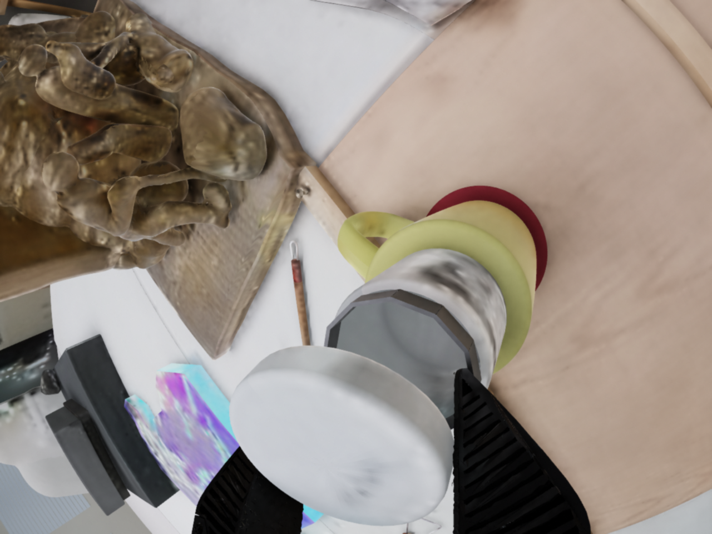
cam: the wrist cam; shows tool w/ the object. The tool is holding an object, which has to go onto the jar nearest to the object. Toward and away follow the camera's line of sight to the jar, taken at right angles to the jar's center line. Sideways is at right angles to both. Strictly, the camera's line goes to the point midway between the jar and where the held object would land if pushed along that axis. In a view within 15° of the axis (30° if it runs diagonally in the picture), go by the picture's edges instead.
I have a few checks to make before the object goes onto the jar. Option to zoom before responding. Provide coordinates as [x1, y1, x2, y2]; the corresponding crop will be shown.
[160, 164, 530, 534]
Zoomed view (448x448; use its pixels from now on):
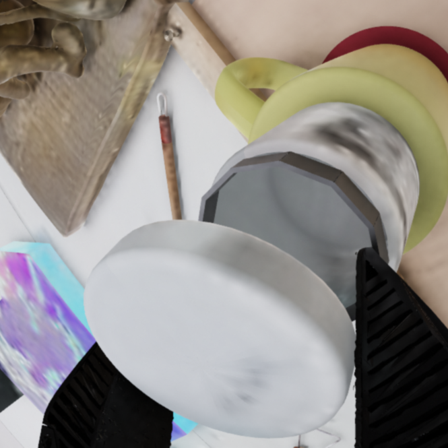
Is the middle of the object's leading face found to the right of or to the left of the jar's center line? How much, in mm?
0.0 mm
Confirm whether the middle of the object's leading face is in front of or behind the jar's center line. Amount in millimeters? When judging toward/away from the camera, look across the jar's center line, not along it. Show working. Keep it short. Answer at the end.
Leading end at (221, 330), jar at (281, 257)
Gap along the axis ≈ 26.6 mm
Pushed straight on, it lands at (272, 269)
Its miss has a component of 15.4 px away from the viewer
Scale that way ≈ 2.86 px/mm
Offset = 15.4 / 2.86 = 5.4 mm
Final answer: 5.4 mm behind
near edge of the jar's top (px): (336, 184)
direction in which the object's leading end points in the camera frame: [0.35, -0.36, 0.86]
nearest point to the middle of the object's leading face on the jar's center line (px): (231, 319)
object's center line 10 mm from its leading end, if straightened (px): (196, 359)
